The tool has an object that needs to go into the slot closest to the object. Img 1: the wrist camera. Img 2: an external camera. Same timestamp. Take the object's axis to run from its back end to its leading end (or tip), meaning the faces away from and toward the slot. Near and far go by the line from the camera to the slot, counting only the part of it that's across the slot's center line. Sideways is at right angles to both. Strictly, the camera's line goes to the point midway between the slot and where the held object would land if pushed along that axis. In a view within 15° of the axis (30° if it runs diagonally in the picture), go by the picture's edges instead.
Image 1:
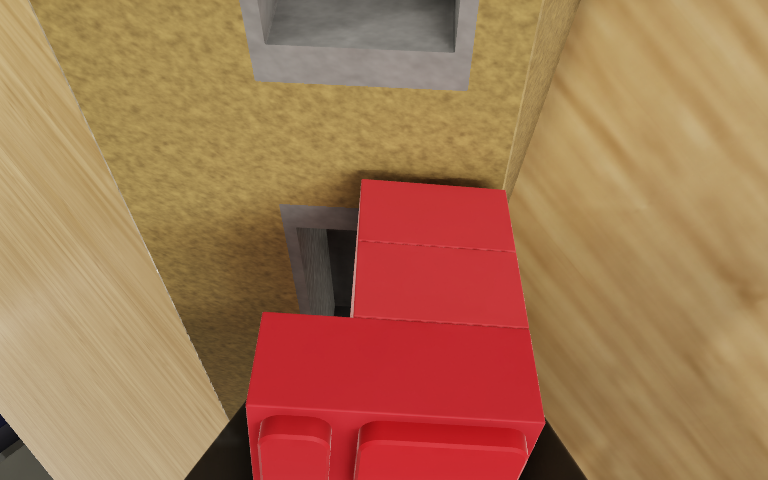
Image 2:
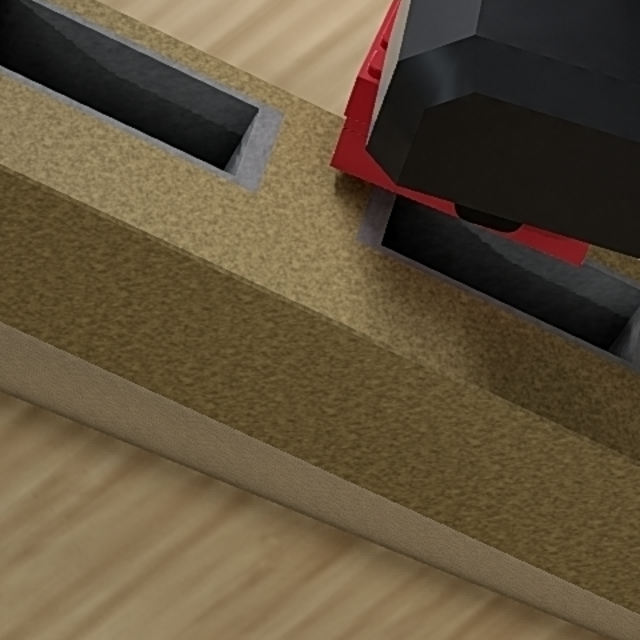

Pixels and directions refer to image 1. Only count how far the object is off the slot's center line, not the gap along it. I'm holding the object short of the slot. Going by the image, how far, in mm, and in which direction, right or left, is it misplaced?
5.7 mm, right

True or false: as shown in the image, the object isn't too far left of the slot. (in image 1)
True

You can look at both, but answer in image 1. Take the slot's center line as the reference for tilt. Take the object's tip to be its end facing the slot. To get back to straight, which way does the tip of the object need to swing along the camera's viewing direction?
Toward the camera

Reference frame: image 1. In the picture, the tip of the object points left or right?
left

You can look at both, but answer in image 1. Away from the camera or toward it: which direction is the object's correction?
Away from the camera.

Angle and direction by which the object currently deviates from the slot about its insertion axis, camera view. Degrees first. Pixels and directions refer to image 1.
5° clockwise

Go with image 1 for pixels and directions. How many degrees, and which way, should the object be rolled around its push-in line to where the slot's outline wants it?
5° counterclockwise.

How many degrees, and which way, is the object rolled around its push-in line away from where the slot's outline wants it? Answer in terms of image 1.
5° clockwise.
